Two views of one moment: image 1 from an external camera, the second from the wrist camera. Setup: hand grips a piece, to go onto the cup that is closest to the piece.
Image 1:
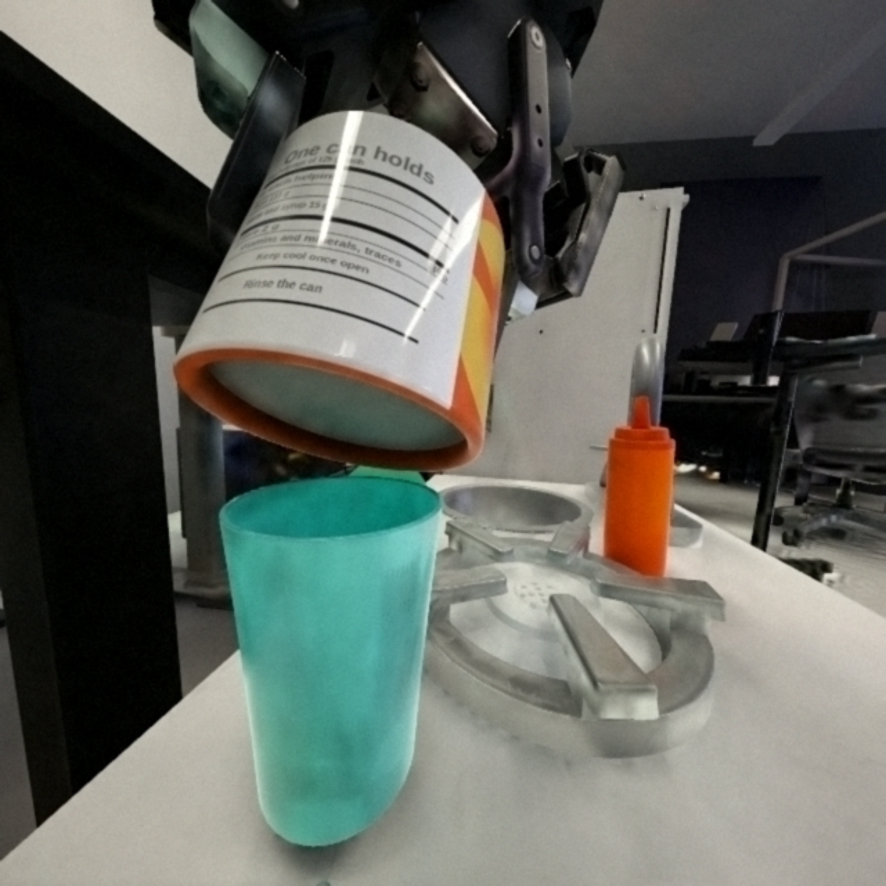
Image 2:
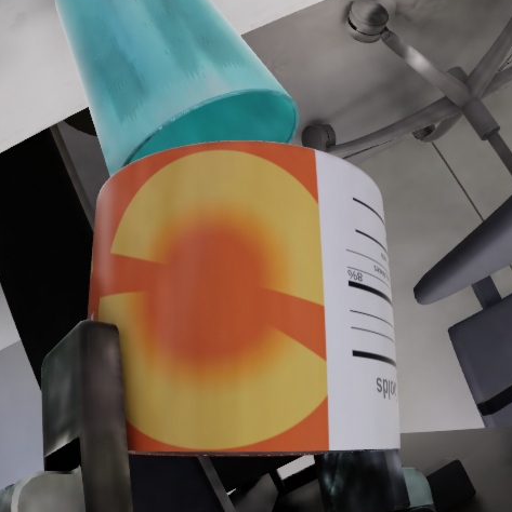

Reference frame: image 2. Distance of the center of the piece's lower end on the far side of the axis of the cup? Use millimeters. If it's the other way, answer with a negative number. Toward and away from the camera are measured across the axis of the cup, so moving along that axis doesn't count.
-1
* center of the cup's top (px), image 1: (342, 497)
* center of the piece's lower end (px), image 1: (343, 435)
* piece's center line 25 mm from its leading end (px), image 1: (368, 346)
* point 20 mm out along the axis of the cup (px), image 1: (342, 414)
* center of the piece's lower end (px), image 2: (239, 209)
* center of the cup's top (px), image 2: (210, 159)
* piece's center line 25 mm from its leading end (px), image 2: (240, 315)
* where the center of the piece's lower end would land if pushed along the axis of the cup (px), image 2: (211, 157)
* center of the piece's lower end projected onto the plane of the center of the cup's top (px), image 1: (343, 497)
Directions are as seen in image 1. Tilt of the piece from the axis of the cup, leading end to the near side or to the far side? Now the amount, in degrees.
22 degrees to the near side
